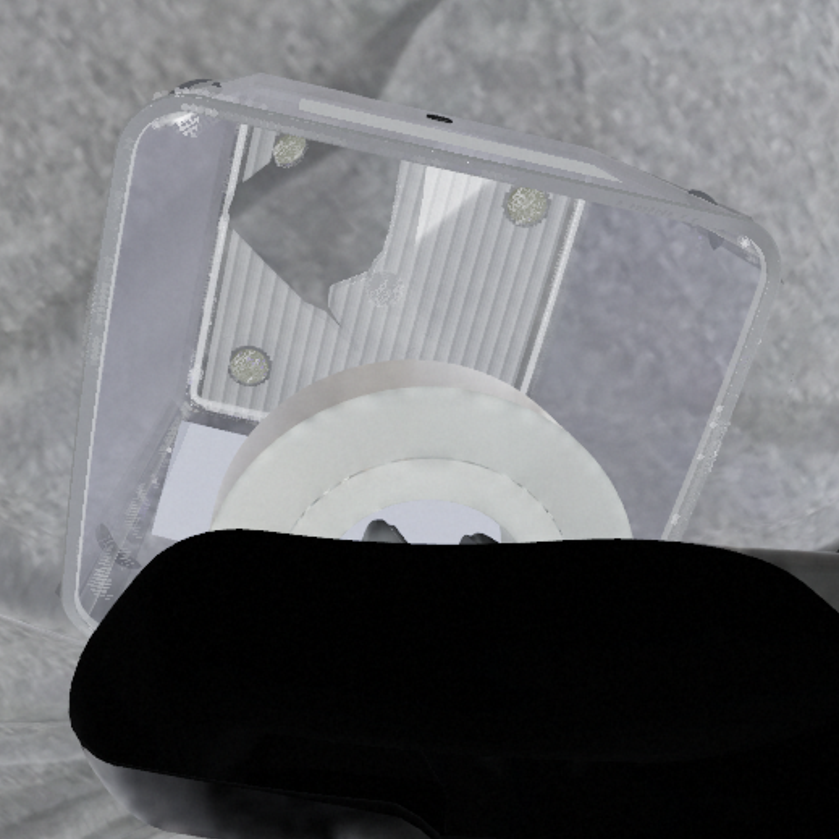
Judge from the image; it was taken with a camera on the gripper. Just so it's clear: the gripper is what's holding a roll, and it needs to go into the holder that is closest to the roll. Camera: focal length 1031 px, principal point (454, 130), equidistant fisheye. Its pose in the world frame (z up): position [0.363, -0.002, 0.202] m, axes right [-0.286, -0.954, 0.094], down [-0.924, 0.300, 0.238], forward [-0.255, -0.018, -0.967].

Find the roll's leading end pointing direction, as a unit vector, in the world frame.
[-0.24, 0.14, -0.96]
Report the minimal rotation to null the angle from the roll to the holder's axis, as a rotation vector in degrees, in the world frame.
[-8, -14, 0]
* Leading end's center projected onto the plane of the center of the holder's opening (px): (399, 467)
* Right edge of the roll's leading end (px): (595, 521)
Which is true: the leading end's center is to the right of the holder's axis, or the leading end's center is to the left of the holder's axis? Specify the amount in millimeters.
0 mm
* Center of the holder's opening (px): (399, 465)
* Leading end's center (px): (406, 547)
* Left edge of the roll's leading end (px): (211, 564)
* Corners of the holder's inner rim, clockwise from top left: (140, 100), (780, 241), (592, 707), (71, 629)
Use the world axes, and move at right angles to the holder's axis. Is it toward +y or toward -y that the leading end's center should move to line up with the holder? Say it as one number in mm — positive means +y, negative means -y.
0
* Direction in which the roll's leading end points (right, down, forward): [-0.16, 0.04, 0.99]
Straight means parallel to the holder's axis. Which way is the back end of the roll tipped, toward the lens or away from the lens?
Toward the lens
